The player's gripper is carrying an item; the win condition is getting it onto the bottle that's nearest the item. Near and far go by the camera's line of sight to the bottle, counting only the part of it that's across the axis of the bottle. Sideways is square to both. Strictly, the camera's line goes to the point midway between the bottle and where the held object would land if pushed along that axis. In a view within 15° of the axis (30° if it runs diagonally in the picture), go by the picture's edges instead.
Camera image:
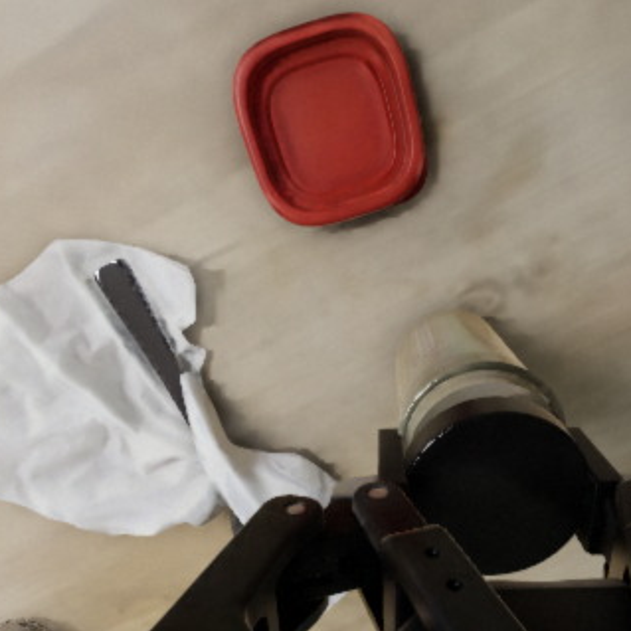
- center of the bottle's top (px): (487, 457)
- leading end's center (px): (488, 479)
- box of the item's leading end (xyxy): [400, 396, 578, 552]
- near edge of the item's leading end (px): (458, 402)
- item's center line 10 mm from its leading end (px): (495, 497)
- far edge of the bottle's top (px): (512, 520)
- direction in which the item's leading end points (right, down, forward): [-0.01, -0.40, 0.92]
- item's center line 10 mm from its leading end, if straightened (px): (495, 497)
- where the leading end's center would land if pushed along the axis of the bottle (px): (486, 473)
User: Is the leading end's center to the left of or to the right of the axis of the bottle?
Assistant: left
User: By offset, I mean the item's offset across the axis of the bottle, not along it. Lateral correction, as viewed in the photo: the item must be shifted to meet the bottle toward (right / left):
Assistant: Right
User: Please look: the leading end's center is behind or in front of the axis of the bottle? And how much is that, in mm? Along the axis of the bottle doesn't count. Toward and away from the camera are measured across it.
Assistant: 4.5 mm behind
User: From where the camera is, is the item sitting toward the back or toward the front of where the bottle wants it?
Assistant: back
